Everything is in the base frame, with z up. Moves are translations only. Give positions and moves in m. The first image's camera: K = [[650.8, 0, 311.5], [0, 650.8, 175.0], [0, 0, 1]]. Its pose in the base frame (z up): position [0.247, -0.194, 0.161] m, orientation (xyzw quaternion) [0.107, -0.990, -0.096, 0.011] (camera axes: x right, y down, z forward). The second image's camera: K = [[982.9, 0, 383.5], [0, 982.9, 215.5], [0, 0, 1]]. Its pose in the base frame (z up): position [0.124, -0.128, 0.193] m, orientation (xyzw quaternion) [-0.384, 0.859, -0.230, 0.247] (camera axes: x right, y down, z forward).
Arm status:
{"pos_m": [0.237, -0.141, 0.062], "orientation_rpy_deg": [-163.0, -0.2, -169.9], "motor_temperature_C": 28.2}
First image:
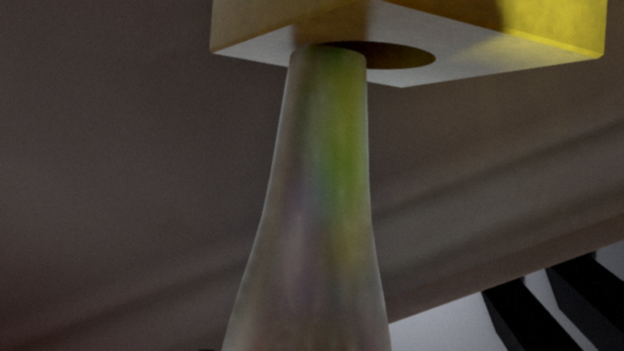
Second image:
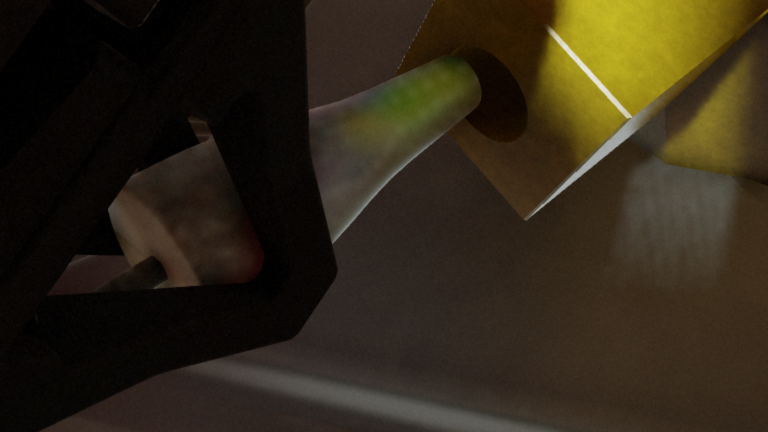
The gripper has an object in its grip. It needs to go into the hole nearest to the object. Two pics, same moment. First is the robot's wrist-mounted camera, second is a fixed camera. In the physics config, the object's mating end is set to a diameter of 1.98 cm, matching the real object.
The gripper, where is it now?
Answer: [0.237, -0.141, 0.062]
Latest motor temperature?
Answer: 28.2 C
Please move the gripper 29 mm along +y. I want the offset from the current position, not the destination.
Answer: [0.000, 0.029, 0.000]
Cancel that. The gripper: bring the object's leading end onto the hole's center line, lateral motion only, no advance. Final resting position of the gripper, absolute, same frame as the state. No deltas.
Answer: [0.231, -0.142, 0.062]
